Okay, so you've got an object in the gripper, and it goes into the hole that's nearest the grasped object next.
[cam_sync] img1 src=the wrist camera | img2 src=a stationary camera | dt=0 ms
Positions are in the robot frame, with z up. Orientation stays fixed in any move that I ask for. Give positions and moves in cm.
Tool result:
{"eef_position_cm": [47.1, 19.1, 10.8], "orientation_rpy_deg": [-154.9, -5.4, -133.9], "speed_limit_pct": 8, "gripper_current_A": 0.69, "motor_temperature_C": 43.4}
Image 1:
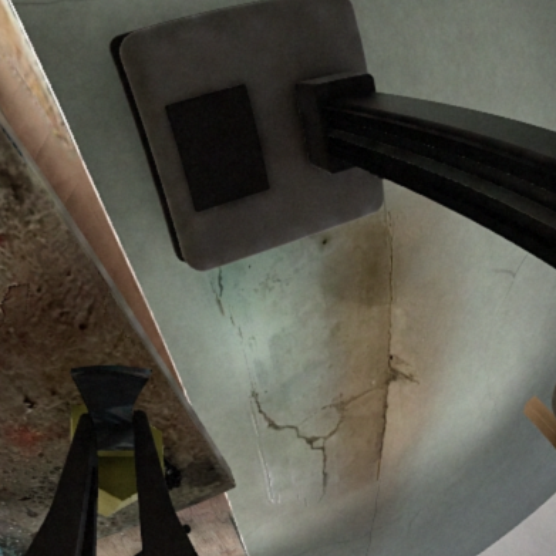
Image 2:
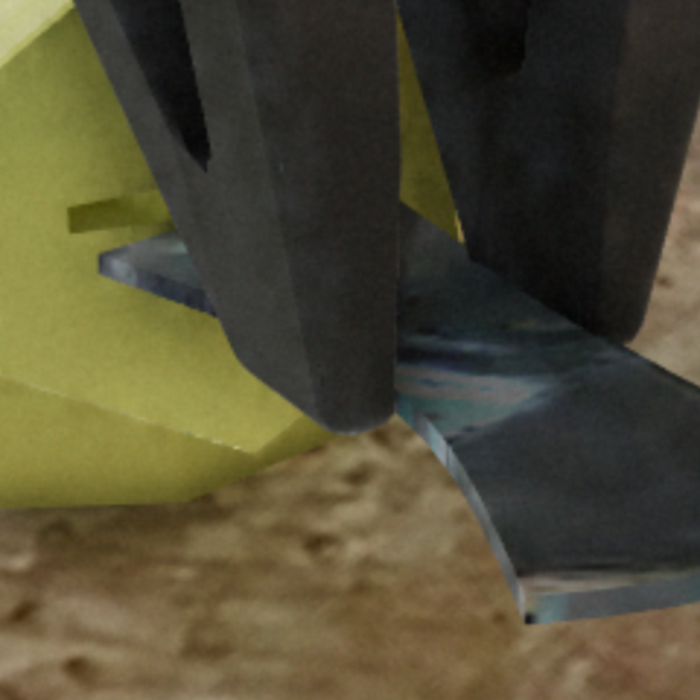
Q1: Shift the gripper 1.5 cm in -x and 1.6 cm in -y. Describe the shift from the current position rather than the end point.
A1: [-1.5, -1.6, 0.0]
